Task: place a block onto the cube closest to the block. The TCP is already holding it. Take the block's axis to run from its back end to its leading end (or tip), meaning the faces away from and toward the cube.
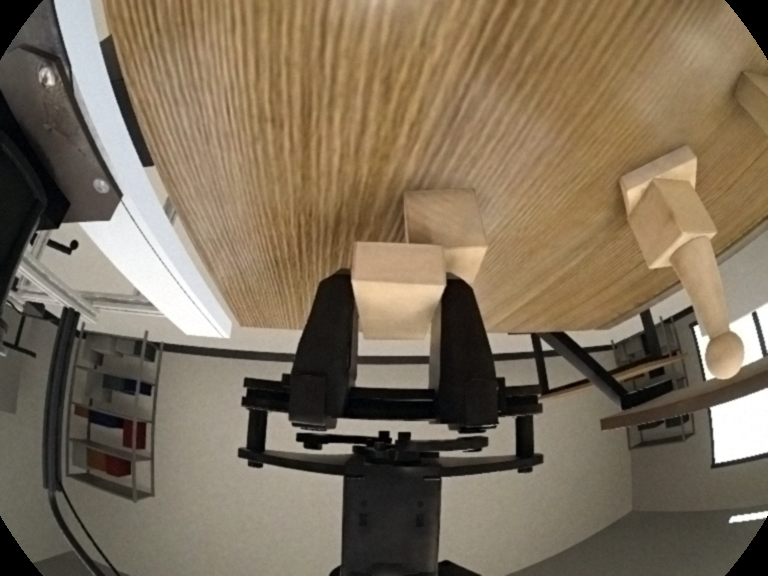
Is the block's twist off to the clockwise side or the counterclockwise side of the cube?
clockwise

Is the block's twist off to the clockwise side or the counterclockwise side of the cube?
clockwise

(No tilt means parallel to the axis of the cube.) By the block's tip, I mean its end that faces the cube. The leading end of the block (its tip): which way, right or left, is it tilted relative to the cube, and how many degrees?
Right, 4°

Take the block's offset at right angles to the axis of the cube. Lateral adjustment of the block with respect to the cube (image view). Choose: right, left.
Right
